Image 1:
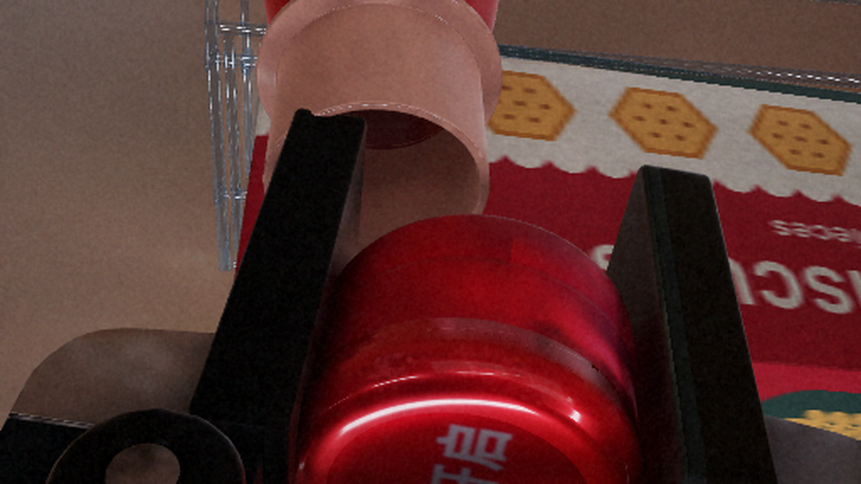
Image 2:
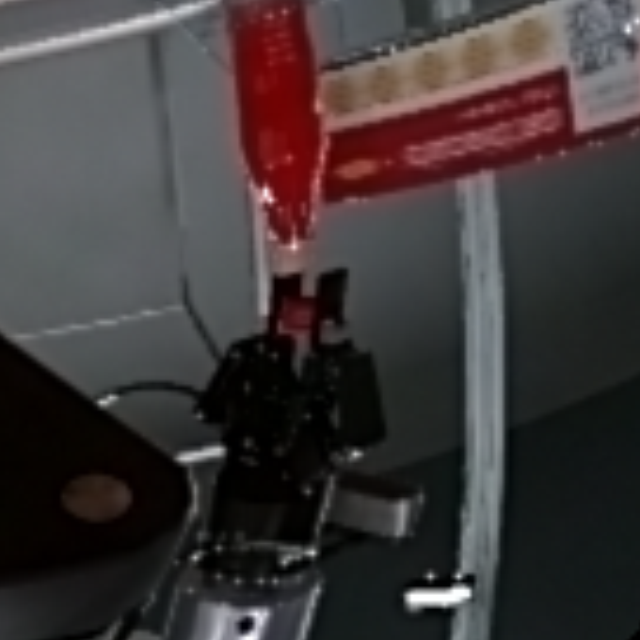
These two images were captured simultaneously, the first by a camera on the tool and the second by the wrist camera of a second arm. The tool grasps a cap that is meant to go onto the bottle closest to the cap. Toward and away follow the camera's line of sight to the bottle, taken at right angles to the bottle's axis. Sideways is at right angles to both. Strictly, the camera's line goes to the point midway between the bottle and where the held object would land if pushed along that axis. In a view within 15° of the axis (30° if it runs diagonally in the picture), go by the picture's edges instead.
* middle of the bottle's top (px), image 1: [377, 191]
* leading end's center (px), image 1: [476, 337]
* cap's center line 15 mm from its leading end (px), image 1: [462, 463]
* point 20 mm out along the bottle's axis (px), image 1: [374, 349]
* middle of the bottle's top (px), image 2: [293, 269]
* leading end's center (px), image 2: [307, 299]
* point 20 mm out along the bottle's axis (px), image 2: [295, 302]
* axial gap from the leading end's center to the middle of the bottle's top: 19 mm
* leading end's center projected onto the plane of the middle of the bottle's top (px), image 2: [305, 268]
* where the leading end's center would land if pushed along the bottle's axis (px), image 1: [465, 193]
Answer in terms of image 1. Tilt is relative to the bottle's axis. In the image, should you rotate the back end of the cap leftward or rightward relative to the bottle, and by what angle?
Rightward, 8°
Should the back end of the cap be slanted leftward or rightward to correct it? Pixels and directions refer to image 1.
It should be slanted rightward.
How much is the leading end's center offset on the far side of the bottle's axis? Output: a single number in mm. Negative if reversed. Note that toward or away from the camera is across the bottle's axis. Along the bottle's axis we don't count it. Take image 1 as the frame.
1
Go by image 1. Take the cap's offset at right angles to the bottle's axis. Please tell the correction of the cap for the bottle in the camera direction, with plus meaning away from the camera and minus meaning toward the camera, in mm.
-1 mm
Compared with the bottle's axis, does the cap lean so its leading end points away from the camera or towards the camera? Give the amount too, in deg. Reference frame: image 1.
away, 13°
